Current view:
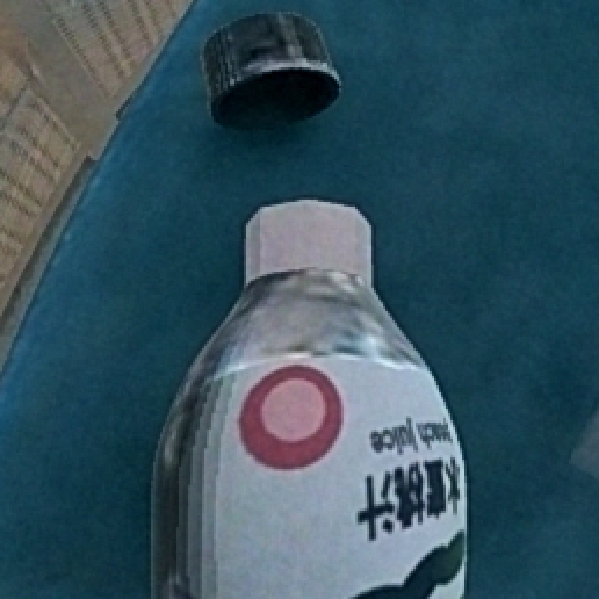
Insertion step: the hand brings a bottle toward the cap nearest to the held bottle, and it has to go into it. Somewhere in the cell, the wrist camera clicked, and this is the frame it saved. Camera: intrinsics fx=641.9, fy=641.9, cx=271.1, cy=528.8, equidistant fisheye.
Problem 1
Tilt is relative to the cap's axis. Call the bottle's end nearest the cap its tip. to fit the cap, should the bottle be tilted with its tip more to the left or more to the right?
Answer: left
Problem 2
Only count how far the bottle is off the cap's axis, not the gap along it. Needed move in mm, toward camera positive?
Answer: -8 mm
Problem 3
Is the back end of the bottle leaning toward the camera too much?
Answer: Yes
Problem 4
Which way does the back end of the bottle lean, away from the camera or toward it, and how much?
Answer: Toward the camera, 7 degrees.
